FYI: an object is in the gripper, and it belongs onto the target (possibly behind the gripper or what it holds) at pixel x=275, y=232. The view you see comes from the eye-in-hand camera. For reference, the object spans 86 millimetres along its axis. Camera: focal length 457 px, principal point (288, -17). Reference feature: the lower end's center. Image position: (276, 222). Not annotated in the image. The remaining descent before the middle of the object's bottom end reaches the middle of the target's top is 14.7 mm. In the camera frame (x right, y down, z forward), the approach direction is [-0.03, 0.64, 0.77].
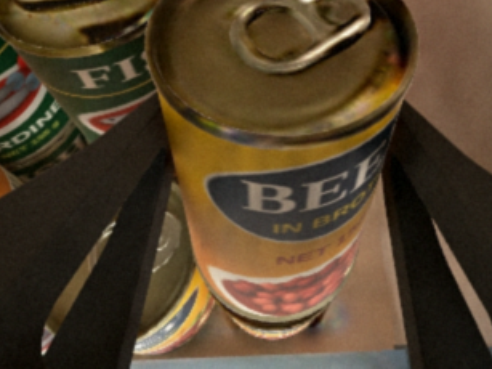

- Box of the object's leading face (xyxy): [190, 147, 360, 321]
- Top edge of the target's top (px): (276, 153)
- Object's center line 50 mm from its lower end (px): (279, 129)
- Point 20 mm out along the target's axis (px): (275, 218)
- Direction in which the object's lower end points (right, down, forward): [-0.03, 0.78, 0.62]
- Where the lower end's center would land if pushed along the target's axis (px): (275, 232)
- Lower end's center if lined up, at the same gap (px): (275, 222)

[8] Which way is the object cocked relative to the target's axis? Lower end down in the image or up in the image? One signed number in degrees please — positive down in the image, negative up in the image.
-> 11.8
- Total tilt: 11.8°
